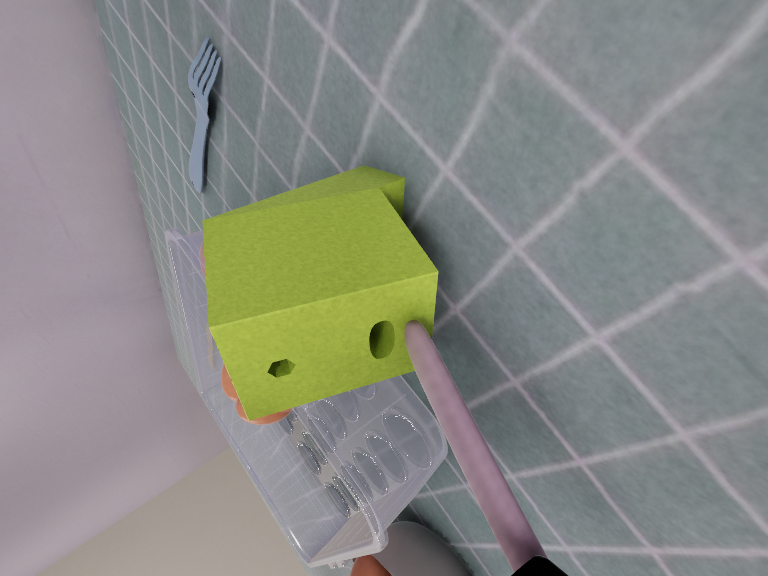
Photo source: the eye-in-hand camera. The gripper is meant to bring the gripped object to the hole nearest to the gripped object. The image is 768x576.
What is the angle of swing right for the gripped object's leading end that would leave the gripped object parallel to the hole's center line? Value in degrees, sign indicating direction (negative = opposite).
-1

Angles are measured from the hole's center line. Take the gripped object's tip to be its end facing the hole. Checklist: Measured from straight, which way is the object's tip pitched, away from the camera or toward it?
The tip is pitched 4° away from the camera.

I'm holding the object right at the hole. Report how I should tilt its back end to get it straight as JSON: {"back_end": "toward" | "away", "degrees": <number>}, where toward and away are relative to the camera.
{"back_end": "away", "degrees": 4}
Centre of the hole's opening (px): (382, 340)
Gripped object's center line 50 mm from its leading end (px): (479, 464)
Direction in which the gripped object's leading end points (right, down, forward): [-0.29, -0.60, 0.75]
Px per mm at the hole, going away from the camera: 1.9

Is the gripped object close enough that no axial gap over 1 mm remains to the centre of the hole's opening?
Yes
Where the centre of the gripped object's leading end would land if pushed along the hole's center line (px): (409, 326)
